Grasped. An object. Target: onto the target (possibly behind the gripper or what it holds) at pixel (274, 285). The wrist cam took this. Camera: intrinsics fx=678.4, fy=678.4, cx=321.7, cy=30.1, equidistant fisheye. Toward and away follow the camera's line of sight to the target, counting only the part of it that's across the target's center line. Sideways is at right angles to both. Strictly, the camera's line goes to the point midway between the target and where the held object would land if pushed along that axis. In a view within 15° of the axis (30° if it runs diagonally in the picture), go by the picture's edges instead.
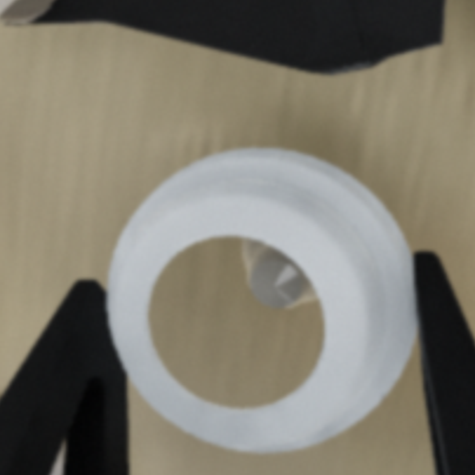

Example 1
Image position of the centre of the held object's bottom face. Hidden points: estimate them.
(263, 299)
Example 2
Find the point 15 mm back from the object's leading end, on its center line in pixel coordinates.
(245, 315)
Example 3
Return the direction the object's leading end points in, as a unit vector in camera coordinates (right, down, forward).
[0.10, 0.23, 0.97]
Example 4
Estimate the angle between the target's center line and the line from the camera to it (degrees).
25
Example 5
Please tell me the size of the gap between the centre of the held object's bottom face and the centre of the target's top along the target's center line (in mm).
7
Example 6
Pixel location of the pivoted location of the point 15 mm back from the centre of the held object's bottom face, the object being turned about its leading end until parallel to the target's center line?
(239, 337)
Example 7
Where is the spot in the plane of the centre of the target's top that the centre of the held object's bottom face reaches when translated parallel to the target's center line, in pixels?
(273, 284)
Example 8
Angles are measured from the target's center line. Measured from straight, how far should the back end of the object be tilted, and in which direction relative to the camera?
14°, away from the camera
